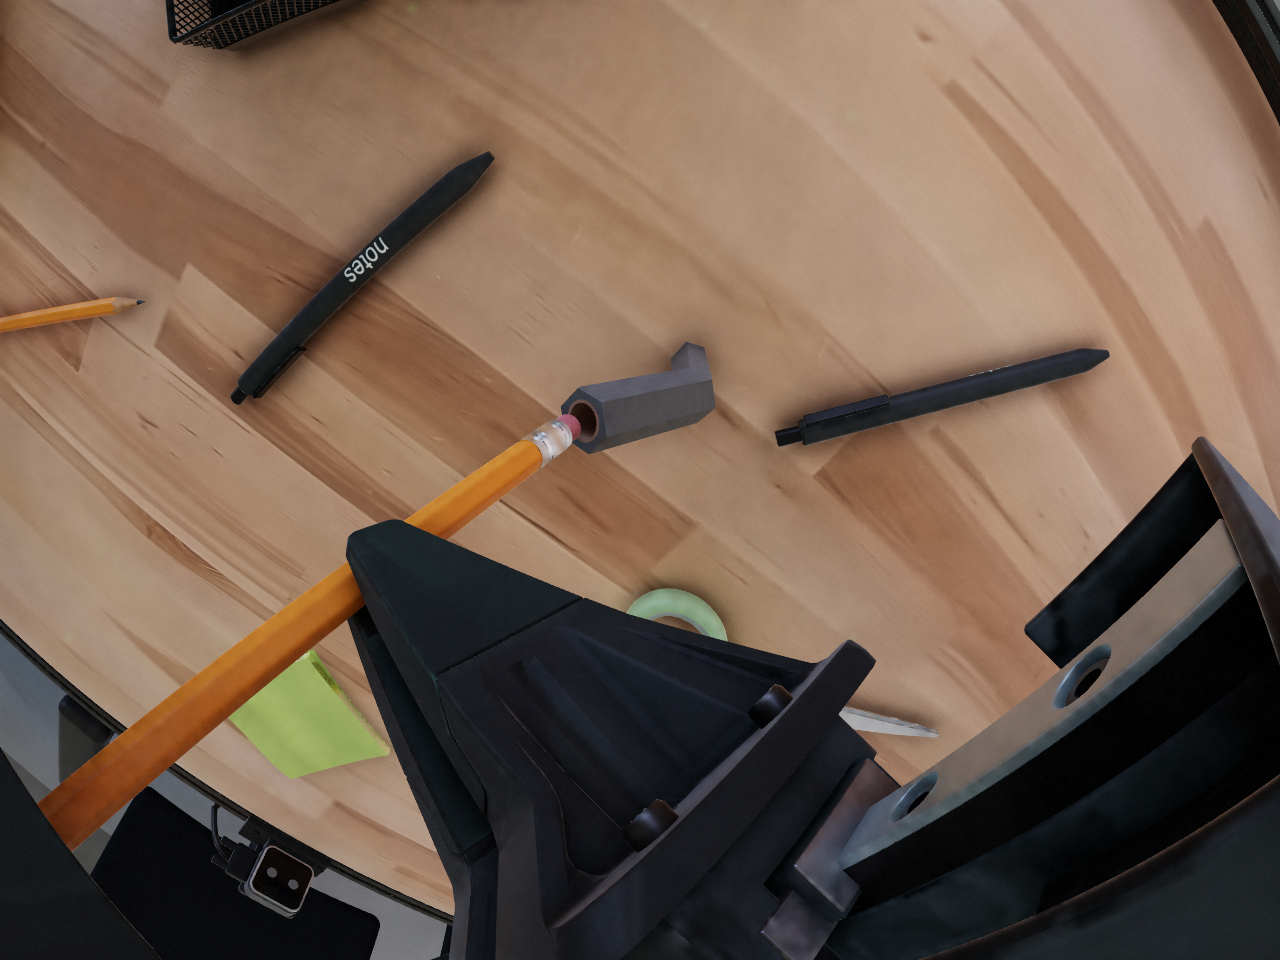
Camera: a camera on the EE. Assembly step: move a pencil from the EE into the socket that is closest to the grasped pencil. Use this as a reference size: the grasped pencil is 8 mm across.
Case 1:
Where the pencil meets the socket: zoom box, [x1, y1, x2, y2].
[450, 330, 640, 520]
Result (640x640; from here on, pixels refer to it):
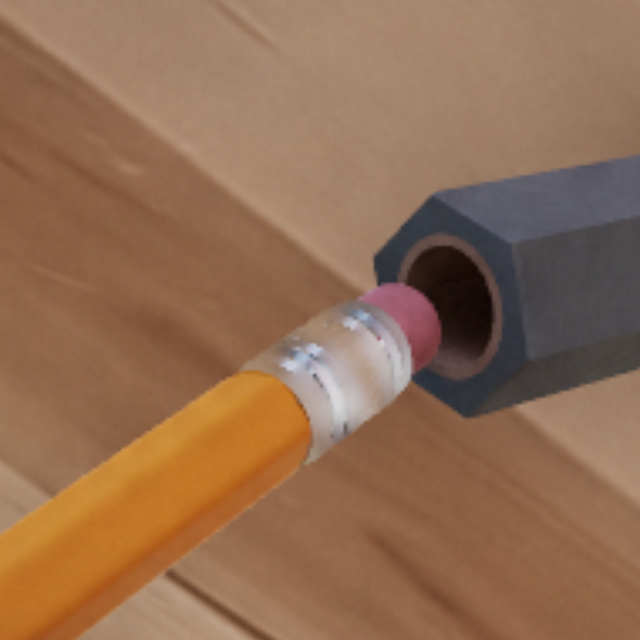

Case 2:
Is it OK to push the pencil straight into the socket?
No. Swing the pencil's rear end 13° up in the image and 10° away from the camera, pivoting on its leading end. Then push it straight in.
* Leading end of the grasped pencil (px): (405, 322)
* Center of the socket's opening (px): (448, 306)
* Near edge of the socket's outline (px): (491, 296)
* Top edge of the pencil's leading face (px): (389, 280)
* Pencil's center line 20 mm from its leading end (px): (249, 433)
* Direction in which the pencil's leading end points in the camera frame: [0.43, -0.43, 0.80]
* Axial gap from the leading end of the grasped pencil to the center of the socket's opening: 5 mm
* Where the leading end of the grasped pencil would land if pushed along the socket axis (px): (450, 311)
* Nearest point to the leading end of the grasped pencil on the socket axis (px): (403, 317)
